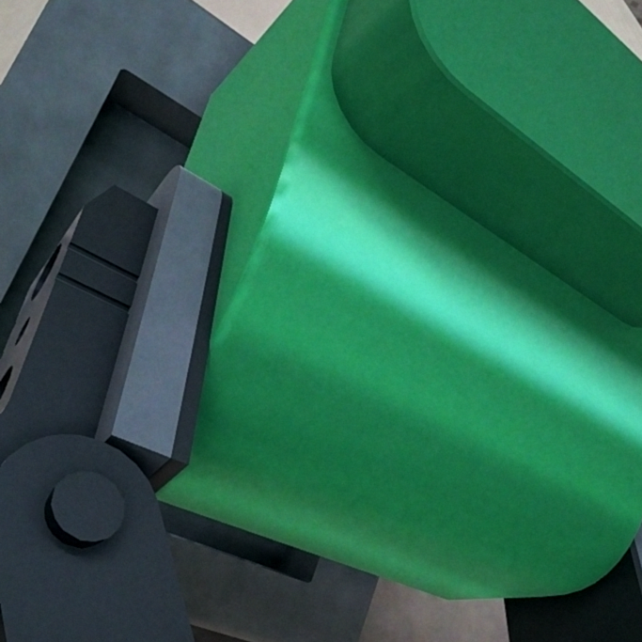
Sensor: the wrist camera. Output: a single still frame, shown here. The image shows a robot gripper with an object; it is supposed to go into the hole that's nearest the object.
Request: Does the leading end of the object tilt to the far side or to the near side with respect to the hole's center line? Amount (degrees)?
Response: Near side, 8°

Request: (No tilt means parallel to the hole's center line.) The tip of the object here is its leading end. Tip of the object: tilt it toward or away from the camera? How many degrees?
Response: Away, 8°

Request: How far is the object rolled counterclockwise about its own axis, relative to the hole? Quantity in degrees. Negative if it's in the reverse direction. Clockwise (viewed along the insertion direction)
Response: 1

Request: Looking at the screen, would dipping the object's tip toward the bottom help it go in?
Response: No

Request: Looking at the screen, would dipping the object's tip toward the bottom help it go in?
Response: No

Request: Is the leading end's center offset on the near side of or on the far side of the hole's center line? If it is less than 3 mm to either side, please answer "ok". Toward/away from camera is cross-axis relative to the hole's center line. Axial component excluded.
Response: Far side

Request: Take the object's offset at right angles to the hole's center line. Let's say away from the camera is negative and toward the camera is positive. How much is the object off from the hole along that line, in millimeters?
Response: -11.9 mm

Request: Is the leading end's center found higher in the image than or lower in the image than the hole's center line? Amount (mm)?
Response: Lower, 4.6 mm

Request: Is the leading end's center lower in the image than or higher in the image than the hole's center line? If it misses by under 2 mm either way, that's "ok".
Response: Lower

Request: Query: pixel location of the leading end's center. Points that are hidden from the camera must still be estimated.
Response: (330, 348)

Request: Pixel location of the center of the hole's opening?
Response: (220, 337)

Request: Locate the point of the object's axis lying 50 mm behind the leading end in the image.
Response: (595, 220)

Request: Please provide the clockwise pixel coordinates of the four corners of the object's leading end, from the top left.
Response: (210, 93), (489, 274), (450, 601), (70, 470)

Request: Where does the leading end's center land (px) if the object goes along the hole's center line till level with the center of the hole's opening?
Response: (289, 354)
